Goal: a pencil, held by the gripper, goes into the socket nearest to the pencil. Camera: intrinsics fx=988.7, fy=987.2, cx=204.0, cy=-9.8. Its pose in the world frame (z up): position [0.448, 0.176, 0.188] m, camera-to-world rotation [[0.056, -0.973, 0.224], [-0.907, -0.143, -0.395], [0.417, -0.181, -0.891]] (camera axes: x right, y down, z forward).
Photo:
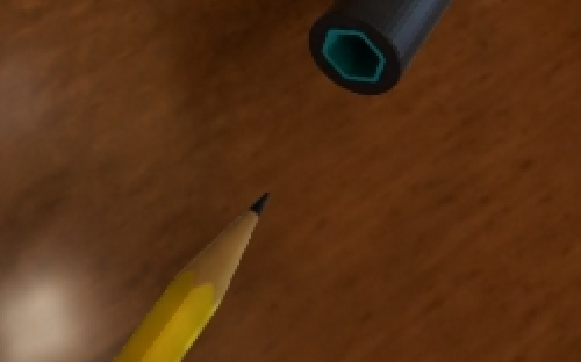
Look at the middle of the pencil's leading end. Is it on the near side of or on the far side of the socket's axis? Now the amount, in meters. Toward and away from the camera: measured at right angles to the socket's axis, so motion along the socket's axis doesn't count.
far side, 0.0048 m
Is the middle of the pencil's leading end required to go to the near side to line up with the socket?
yes
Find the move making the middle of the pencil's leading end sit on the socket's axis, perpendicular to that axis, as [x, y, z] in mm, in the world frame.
[3.1, 2.0, 3.6]
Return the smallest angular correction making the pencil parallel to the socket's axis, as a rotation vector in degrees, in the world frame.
[6, 8, -4]
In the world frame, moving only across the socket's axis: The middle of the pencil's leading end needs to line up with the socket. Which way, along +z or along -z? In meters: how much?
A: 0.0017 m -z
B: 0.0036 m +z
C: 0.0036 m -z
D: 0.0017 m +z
B
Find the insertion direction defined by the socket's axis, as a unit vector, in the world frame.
[0.71, -0.66, -0.25]
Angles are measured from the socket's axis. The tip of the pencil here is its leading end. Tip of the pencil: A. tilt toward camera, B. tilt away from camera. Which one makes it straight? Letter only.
B
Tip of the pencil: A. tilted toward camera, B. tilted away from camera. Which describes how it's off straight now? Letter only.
A
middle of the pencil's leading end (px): [268, 192]
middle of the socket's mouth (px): [353, 55]
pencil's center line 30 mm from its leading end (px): [151, 354]
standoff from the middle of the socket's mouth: 0.0293 m
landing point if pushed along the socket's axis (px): [351, 77]
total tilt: 10 deg
